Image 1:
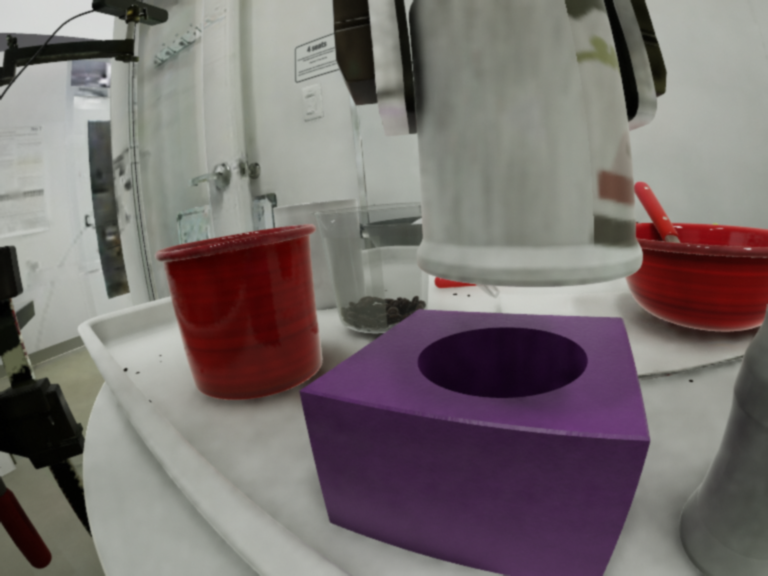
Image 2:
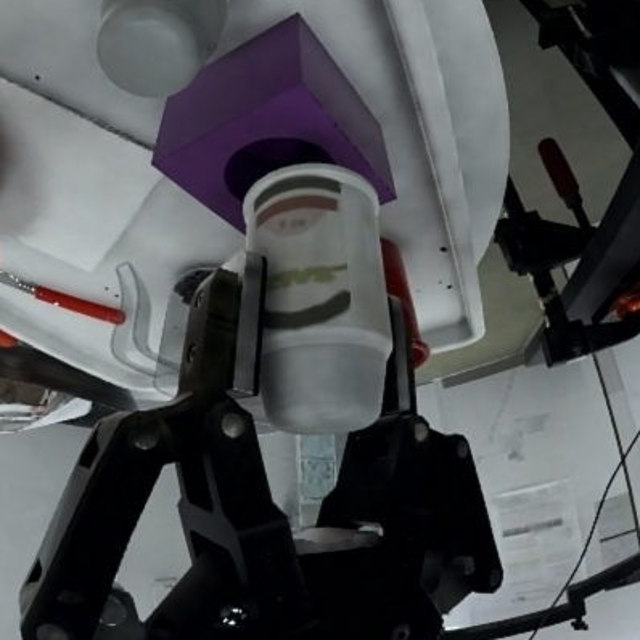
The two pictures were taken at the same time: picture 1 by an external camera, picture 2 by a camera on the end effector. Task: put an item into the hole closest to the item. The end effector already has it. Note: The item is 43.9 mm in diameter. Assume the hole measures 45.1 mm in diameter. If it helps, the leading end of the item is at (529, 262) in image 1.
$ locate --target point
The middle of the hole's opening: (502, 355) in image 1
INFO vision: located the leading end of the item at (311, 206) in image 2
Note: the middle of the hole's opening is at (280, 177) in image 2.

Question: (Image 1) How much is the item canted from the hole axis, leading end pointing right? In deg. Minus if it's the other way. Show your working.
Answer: Leading end at (529, 262)
50 mm back along its center line: (507, 15)
If it were straight, that would be at (503, 15)
The difference has a component of 4.4 px right
At about 4.96 px/mm, that's 4.4 / 4.96 = 0.9 mm
Its tail end leans asin(0.9 / 50) = 1° that way, so its leading end points left
Answer: -1
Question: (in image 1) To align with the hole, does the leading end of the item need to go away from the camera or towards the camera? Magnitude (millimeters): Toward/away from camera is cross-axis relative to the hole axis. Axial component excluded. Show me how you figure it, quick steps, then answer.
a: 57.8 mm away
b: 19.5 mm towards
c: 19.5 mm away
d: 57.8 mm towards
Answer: Image 1: leading end at (529, 262), hole at (502, 355)
Image 2: leading end at (311, 206), hole at (280, 177)
Let g be the gap along the axis, d the offset away from image 1's camera, and s the offset to the right in image 1
s ≈ 6.3 mm
In image 1 it looks 17.8 mm out along the axis: 0.92 g + 0.4 d - 0.01 s = 17.8
In image 2 it looks 9.7 mm across the axis (right is positive): -0.72 d - 0.69 s = 9.7
Solving: g = 27.9 mm, d = -19.5 mm
Answer: c
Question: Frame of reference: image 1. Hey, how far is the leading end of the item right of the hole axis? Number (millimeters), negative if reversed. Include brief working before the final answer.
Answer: Leading end at (529, 262), hole at (502, 355)
Gap along the axis ≈ 27.9 mm
Pushed straight in, it lands at (527, 391)
Its miss has a component of 25.9 px right
Scale that way ≈ 4.12 px/mm
Offset = 25.9 / 4.12 = 6.3 mm
Answer: 6.3
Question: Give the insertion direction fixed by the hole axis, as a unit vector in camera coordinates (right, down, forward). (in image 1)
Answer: [0.10, 0.97, 0.21]
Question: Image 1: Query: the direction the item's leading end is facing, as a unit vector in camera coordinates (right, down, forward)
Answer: [0.08, 0.97, 0.22]
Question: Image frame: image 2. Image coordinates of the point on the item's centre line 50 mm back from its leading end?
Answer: (319, 353)
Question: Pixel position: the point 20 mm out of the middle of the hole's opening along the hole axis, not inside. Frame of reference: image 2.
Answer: (281, 219)
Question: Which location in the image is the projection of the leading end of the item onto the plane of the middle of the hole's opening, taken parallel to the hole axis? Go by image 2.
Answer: (306, 145)
